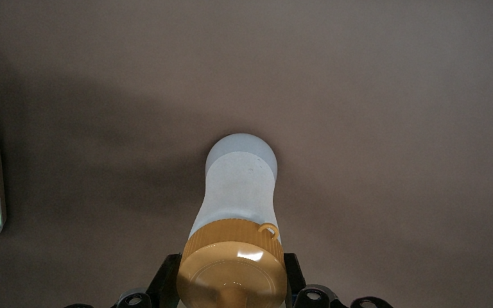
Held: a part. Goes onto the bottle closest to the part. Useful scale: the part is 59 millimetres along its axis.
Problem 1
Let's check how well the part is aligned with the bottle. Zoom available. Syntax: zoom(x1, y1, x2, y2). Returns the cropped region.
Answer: zoom(160, 128, 340, 308)
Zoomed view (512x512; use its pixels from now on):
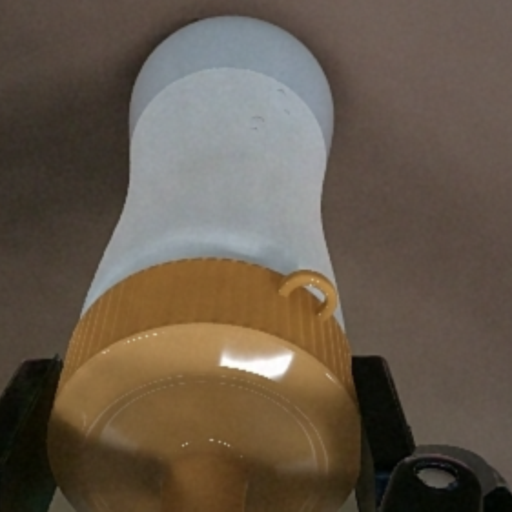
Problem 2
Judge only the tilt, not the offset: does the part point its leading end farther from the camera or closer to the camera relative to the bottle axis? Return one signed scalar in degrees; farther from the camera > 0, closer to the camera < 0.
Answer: -3.9
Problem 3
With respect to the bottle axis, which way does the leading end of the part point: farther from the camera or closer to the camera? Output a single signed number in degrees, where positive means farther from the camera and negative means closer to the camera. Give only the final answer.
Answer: -3.9
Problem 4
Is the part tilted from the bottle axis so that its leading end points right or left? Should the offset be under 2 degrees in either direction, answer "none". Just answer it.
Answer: none
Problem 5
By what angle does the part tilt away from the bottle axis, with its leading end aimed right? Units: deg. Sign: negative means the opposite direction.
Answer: -1.2
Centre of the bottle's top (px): (210, 362)
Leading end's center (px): (209, 377)
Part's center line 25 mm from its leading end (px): (203, 490)
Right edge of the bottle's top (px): (341, 373)
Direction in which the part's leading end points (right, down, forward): [0.00, -0.38, 0.93]
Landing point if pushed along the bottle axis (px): (211, 362)
